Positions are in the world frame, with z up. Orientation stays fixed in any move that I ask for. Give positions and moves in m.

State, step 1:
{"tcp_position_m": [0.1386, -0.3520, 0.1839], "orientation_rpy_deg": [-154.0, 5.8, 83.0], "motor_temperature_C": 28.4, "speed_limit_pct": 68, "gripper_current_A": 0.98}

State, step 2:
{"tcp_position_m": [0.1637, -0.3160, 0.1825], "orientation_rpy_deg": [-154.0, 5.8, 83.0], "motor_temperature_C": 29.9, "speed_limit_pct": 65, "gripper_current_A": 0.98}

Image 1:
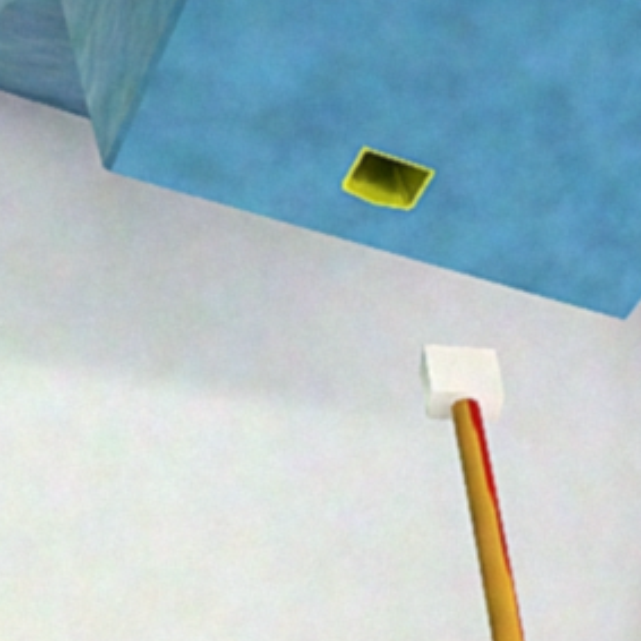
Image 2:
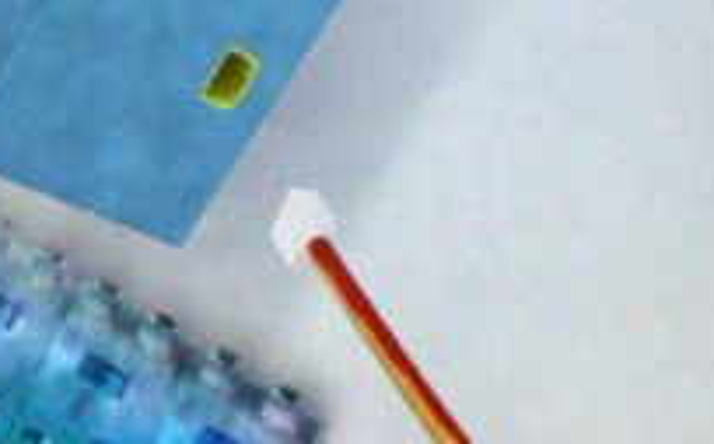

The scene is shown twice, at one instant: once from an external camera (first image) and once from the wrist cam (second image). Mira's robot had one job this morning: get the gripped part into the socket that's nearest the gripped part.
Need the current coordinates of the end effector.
[0.1637, -0.3160, 0.1825]
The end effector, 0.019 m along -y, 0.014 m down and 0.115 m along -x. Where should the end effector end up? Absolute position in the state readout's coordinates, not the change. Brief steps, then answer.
Now at [0.1637, -0.3160, 0.1825]
Move by [-0.1150, -0.0190, -0.0140]
x: 0.1637 - 0.1150 = 0.0487
y: -0.3160 - 0.0190 = -0.3350
z: 0.1825 - 0.0140 = 0.1685
Final answer: [0.0487, -0.3350, 0.1685]
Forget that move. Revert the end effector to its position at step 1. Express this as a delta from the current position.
[-0.0251, -0.0360, 0.0014]
